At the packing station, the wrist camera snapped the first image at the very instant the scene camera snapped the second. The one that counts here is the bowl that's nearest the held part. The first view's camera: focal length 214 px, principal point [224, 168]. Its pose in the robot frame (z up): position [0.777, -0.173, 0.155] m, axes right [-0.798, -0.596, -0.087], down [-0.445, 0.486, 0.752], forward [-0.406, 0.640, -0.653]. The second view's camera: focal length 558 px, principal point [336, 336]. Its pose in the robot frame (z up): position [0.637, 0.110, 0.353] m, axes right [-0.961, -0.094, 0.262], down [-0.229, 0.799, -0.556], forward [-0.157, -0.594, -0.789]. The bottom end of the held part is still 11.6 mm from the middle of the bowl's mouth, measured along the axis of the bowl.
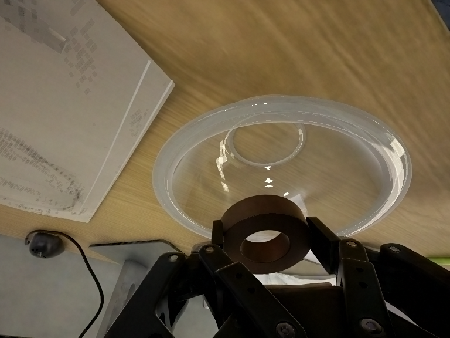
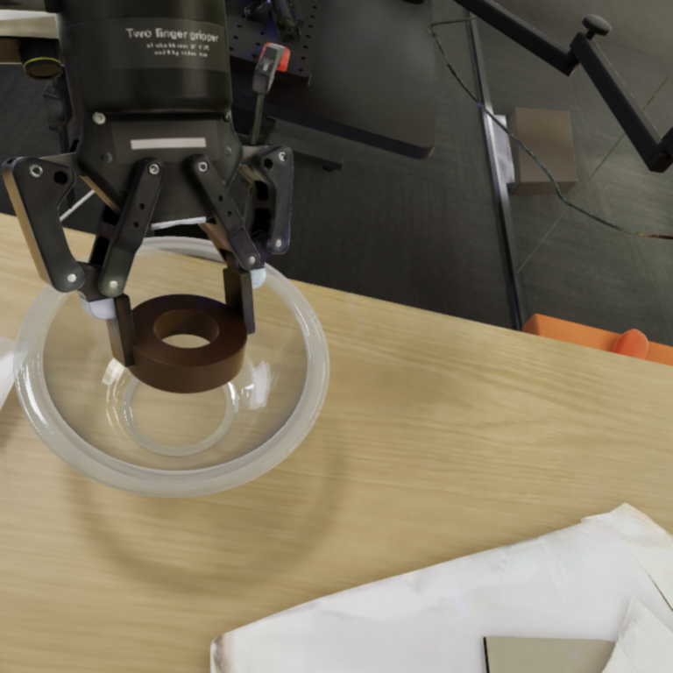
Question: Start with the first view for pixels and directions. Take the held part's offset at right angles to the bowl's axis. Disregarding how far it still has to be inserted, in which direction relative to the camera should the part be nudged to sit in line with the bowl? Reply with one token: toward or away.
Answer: toward

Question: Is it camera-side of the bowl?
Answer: No.

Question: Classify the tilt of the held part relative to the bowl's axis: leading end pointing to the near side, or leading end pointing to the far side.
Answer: Far side

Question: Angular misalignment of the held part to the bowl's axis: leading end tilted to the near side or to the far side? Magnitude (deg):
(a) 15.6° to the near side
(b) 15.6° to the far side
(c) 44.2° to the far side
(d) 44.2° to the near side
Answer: b

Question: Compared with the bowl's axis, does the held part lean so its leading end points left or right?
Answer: Left

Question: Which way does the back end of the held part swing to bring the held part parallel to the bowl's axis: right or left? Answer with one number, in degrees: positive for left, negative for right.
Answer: 9.1

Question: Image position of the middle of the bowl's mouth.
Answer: [269, 206]

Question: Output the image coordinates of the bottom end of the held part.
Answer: [261, 227]

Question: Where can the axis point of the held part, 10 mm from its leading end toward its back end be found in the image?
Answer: [263, 237]

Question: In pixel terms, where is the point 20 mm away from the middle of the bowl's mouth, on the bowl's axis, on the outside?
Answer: [270, 230]

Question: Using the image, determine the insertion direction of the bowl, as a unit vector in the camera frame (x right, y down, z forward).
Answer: [0.09, -0.75, 0.65]

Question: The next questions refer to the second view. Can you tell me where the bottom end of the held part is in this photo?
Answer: [185, 353]

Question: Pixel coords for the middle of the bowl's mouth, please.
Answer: [184, 345]

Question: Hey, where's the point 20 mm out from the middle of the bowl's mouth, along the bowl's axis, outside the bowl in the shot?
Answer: [186, 326]

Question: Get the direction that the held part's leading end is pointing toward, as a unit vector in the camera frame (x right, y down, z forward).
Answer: [-0.20, 0.79, 0.59]

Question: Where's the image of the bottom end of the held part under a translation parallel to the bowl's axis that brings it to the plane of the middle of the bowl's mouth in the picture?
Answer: [184, 364]

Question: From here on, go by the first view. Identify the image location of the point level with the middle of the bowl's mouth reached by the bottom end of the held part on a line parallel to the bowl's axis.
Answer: [260, 213]

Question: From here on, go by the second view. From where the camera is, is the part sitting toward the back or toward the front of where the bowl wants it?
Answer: front
